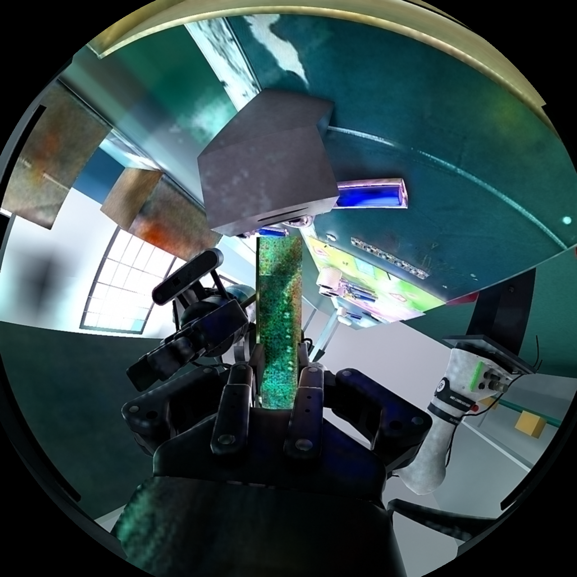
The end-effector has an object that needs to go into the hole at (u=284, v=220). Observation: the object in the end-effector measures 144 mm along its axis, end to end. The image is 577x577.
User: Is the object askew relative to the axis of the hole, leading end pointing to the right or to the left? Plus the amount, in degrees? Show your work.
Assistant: Leading end at (279, 236)
50 mm back along its center line: (278, 305)
If it were straight, that would be at (295, 302)
The difference has a component of 16.9 px to the left
At about 1.36 px/mm, that's 16.9 / 1.36 = 12.4 mm
Its back end leans asin(12.4 / 50) = 14° that way, so its leading end points to the right
Answer: right, 14°
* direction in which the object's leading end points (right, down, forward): [0.01, -1.00, -0.05]
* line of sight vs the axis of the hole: 78°
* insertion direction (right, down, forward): [-0.24, -0.97, -0.09]
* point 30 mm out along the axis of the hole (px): (294, 259)
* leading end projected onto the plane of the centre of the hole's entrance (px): (275, 222)
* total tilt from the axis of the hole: 15°
